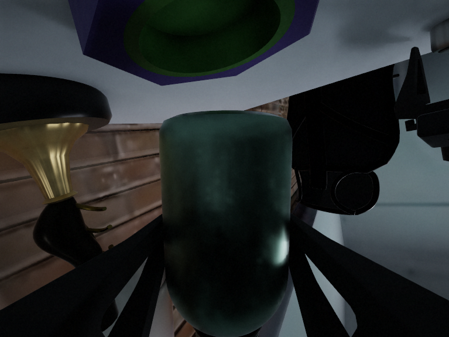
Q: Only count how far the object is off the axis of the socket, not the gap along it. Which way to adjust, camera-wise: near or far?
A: Far.
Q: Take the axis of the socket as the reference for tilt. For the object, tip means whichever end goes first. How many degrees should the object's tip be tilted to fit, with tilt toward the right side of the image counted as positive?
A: -11.3°
